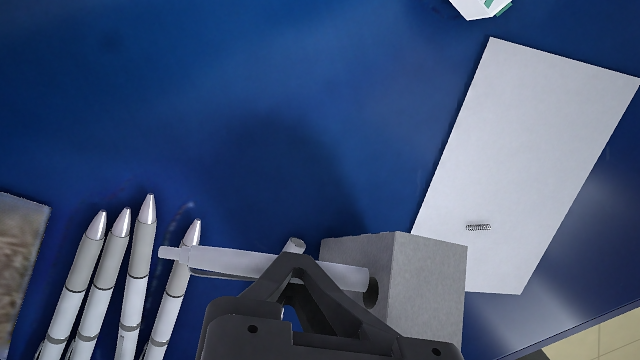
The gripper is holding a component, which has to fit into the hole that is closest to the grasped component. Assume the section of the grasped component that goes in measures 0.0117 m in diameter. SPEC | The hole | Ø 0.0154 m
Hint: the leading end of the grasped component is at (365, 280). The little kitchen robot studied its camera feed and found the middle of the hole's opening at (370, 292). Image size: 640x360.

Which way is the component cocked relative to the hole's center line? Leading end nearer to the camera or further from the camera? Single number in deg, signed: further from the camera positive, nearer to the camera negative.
-10

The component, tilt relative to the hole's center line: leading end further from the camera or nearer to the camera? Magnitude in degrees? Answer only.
10° nearer

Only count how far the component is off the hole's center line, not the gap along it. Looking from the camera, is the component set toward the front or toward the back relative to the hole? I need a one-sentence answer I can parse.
It is set toward the back.

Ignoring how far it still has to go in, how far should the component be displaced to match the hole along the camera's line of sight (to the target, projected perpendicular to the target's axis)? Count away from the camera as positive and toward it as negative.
-3 mm
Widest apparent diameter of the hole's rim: 33 px
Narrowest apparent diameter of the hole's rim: 16 px
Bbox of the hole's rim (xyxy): [362, 276, 378, 309]
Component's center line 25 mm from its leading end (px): (315, 273)
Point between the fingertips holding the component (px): (292, 265)
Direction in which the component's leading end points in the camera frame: [0.97, 0.17, 0.19]
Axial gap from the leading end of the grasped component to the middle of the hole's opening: 2 mm
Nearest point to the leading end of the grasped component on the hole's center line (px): (366, 292)
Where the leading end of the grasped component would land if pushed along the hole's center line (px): (368, 280)
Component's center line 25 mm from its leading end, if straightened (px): (317, 272)
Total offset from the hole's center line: 6 mm
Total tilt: 10°
